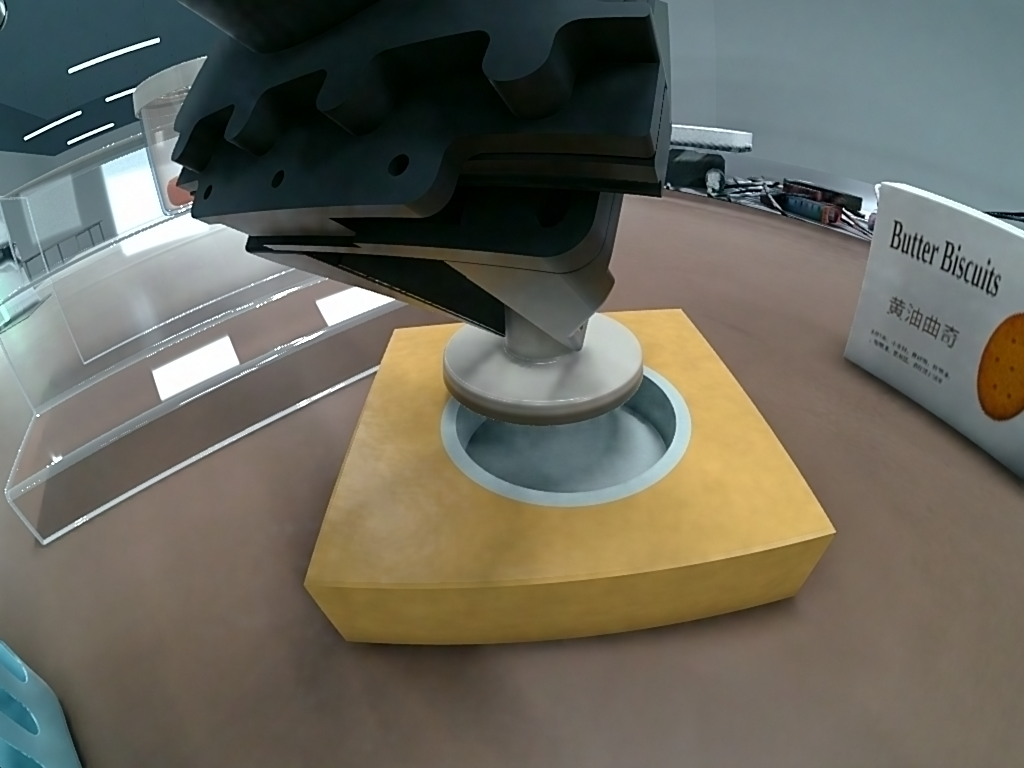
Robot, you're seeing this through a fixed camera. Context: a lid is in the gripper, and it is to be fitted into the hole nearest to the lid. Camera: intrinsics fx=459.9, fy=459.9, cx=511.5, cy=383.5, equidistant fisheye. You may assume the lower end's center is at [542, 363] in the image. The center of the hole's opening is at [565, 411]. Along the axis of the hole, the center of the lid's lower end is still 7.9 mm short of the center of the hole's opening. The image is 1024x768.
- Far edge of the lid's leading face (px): [543, 320]
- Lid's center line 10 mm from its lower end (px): [542, 334]
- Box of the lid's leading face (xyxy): [443, 320, 643, 426]
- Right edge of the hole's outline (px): [673, 408]
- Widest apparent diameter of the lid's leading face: 200 px
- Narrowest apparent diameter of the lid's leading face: 106 px
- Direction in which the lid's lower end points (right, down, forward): [0.05, 0.83, 0.55]
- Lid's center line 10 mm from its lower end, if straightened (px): [541, 334]
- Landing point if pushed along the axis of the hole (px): [543, 385]
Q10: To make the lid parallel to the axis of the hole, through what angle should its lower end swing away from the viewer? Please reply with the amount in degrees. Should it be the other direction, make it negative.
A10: 0
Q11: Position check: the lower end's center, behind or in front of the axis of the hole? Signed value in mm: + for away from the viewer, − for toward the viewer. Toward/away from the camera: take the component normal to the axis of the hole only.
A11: 14
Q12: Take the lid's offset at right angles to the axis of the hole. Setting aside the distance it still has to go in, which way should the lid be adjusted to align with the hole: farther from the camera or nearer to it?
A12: Nearer
